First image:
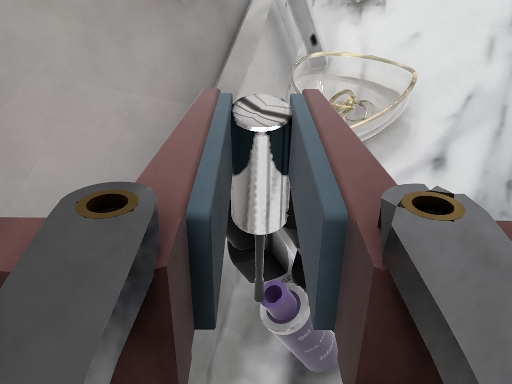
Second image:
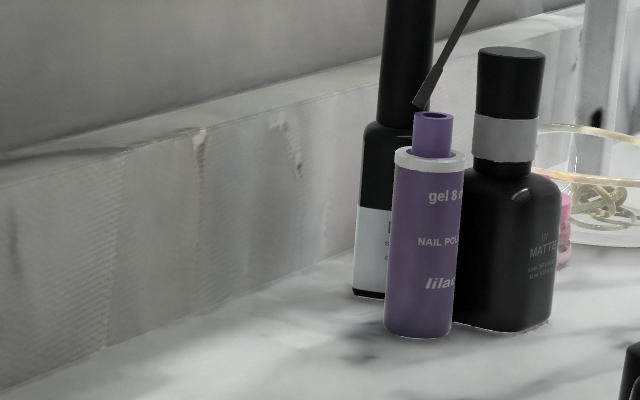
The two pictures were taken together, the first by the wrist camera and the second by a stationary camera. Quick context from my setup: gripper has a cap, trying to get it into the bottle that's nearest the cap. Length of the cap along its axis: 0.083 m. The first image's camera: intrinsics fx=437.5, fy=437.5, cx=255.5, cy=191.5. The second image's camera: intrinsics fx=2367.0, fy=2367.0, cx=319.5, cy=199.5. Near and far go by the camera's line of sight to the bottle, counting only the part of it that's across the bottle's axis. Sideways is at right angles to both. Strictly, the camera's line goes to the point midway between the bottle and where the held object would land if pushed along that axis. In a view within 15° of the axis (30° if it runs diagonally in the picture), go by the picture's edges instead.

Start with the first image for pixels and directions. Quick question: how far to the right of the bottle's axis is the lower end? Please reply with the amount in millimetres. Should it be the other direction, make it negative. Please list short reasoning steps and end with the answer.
Lower end at (259, 297), bottle at (272, 294)
Gap along the axis ≈ 2.5 mm
Pushed straight in, it lands at (261, 300)
Its miss has a component of 12.5 px left
Scale that way ≈ 2.74 px/mm
Offset = 12.5 / 2.74 = 4.6 mm
Answer: -4.6
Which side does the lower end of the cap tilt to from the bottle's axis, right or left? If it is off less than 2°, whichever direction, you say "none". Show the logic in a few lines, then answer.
Lower end at (259, 297)
50 mm back along its center line: (259, 207)
If it were straight, that would be at (191, 222)
The difference has a component of 60.9 px right
At about 3.53 px/mm, that's 60.9 / 3.53 = 17.3 mm
Its back end leans asin(17.3 / 50) = 20° that way, so its lower end points left
Answer: Left
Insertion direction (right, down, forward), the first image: [0.39, 0.59, 0.70]
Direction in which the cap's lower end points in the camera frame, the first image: [0.00, 0.68, 0.73]
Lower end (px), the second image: (418, 105)
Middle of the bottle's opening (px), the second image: (434, 115)
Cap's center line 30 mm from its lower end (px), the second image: (467, 12)
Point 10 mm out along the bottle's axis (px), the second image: (436, 80)
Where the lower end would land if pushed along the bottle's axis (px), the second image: (417, 114)
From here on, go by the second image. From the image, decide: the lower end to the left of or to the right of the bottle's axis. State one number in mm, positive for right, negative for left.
-4.7
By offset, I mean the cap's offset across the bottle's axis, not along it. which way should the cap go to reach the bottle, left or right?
right
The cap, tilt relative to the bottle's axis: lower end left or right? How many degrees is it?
Left, 23°
